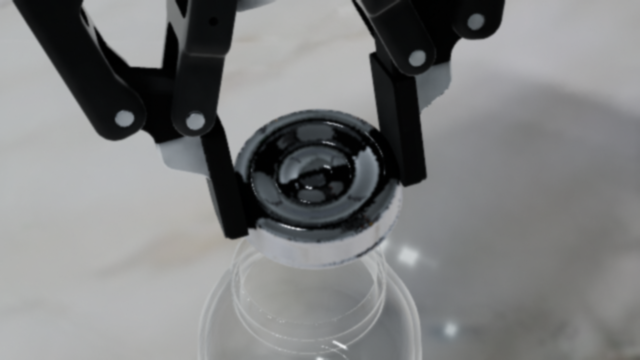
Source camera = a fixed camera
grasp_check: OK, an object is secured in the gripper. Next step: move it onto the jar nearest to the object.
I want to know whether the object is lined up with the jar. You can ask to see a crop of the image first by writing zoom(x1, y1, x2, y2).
zoom(90, 0, 450, 360)
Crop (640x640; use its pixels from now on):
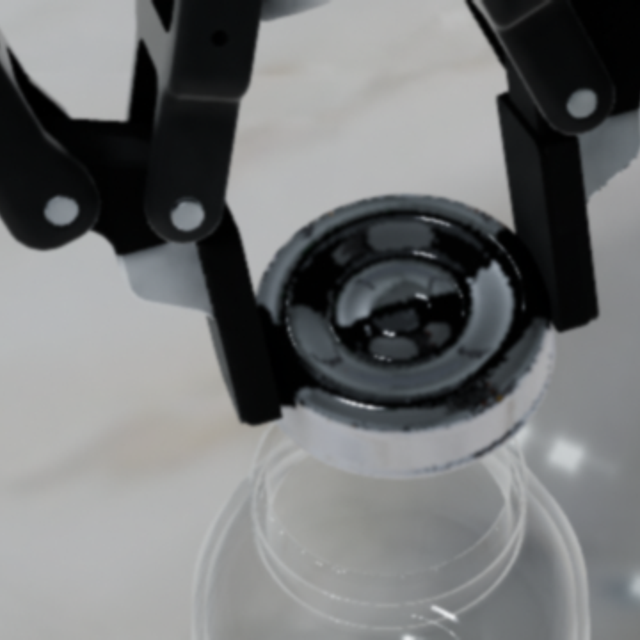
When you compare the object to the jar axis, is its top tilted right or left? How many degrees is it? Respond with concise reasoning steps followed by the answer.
Leading end at (404, 352)
10 mm back along its center line: (401, 318)
If it were straight, that would be at (404, 315)
The difference has a component of 3.2 px left
At about 5.83 px/mm, that's 3.2 / 5.83 = 0.5 mm
Its top leans asin(0.5 / 10) = 3° that way, so its leading end points right
=> Left, 3°
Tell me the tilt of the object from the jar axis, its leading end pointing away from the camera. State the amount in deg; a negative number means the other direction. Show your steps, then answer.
If it were straight, the object would be seen about 39° from end-on
It's seen about 36° from end-on
Its top leans 39 - 36 = 3° towards the camera, so its leading end points away from the camera
=> 3
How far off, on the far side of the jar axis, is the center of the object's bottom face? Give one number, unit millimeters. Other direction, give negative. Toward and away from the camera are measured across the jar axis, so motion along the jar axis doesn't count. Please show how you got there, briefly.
Leading end at (404, 352), jar at (388, 468)
Gap along the axis ≈ 10.9 mm
Pushed straight on, it lands at (404, 391)
Its miss has a component of 76.6 px away from the camera
Scale that way ≈ 4.52 px/mm
Offset = 76.6 / 4.52 = 16.9 mm
=> 16.9
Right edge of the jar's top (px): (525, 466)
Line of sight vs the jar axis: 36°
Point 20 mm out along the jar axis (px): (386, 397)
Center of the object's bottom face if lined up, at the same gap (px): (387, 430)
